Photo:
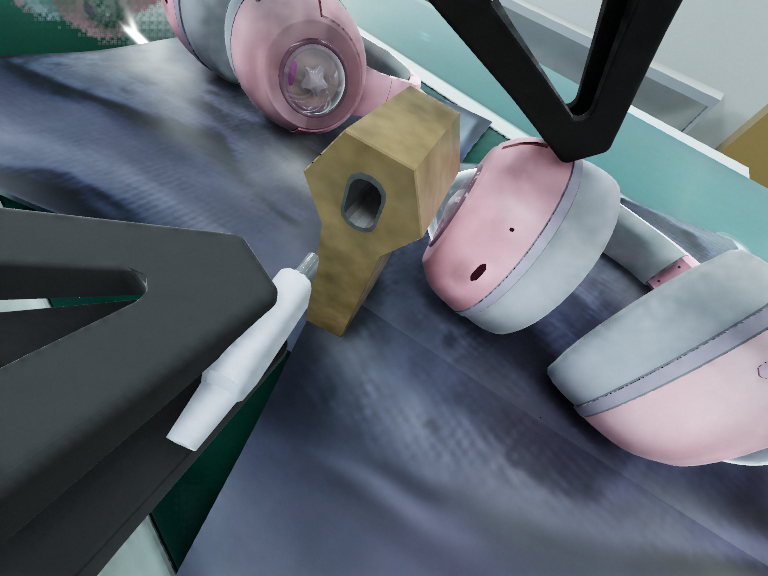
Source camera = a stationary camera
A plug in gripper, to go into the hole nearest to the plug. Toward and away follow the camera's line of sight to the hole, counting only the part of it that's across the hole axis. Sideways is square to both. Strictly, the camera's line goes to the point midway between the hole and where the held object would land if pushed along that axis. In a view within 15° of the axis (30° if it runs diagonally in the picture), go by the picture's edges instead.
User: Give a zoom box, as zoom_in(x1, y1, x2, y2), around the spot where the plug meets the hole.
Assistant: zoom_in(0, 80, 440, 520)
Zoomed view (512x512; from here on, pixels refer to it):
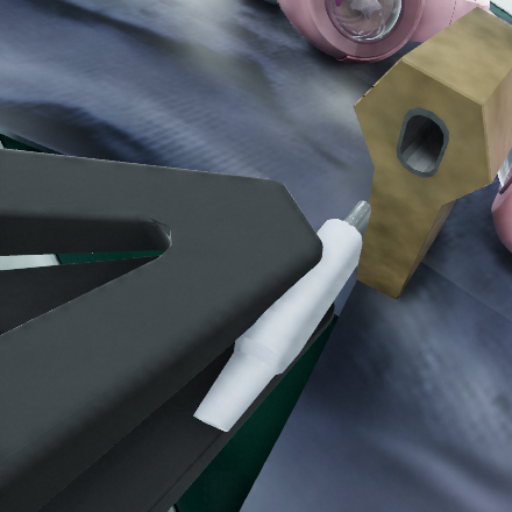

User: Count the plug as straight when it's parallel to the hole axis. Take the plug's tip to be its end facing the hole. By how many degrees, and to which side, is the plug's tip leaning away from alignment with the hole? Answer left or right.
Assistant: 4 degrees, left

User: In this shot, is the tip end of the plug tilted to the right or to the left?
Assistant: It's tilted to the left.

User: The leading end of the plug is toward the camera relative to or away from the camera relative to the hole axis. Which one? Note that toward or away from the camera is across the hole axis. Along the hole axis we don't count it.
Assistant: toward

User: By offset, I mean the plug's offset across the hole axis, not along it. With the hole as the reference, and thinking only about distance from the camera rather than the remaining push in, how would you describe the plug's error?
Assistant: Closer to the camera than the target

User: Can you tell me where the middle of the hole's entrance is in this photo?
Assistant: (421, 145)

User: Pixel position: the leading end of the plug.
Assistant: (362, 217)

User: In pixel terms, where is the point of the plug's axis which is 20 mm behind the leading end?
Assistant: (292, 312)

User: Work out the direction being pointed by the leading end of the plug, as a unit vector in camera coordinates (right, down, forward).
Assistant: [0.31, -0.69, 0.66]

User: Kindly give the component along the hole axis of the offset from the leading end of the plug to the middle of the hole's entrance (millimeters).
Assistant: 28.3 mm

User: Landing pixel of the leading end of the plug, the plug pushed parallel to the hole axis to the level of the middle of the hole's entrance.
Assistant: (430, 140)
